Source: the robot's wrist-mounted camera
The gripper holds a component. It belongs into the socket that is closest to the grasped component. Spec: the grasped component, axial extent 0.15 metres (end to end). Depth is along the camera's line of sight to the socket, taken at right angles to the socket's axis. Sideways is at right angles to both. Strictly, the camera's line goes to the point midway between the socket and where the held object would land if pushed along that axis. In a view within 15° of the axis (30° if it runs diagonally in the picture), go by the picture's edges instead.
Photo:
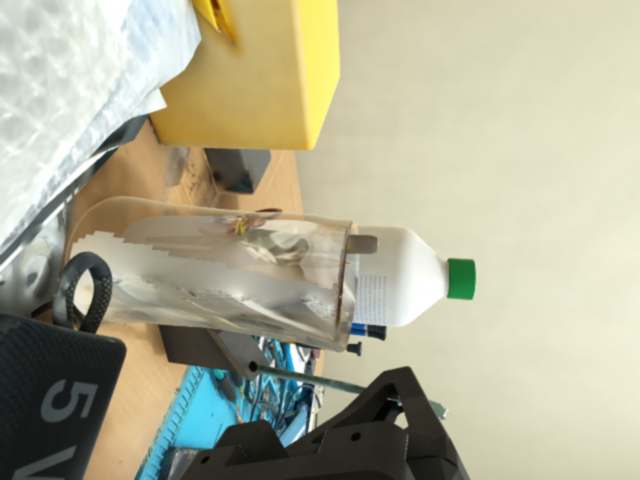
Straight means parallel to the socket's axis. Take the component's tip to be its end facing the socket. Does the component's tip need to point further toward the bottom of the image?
No
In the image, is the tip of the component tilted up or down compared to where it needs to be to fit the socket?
down
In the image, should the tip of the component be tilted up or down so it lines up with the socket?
up
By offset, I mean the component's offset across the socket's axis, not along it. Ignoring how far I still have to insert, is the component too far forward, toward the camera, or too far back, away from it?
It's too far back.
